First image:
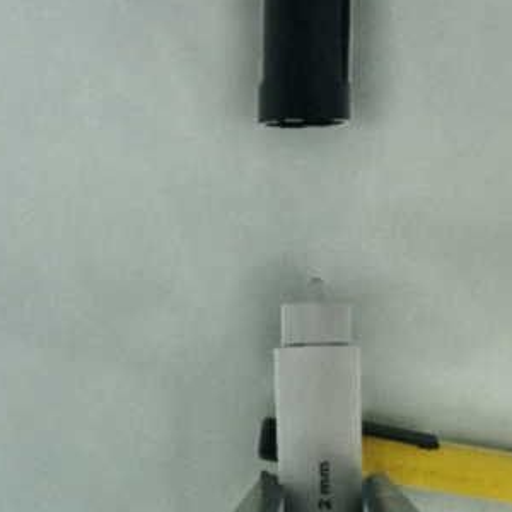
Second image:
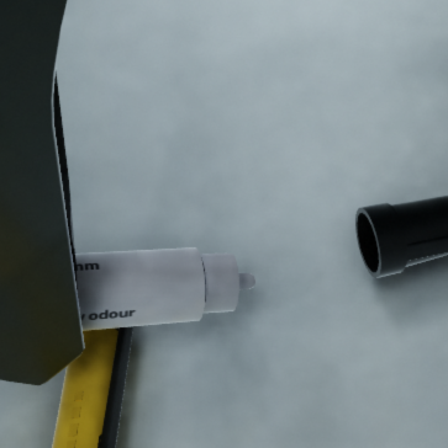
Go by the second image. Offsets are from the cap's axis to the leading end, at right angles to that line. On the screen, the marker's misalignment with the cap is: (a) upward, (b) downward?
(b) downward
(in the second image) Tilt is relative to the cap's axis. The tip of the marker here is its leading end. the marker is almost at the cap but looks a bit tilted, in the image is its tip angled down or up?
its tip is angled down.
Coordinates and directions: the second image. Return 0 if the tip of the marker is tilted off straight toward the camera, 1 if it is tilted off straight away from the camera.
1
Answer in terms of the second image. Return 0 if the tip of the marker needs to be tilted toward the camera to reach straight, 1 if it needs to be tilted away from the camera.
0
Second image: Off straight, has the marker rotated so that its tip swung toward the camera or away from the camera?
Away from the camera
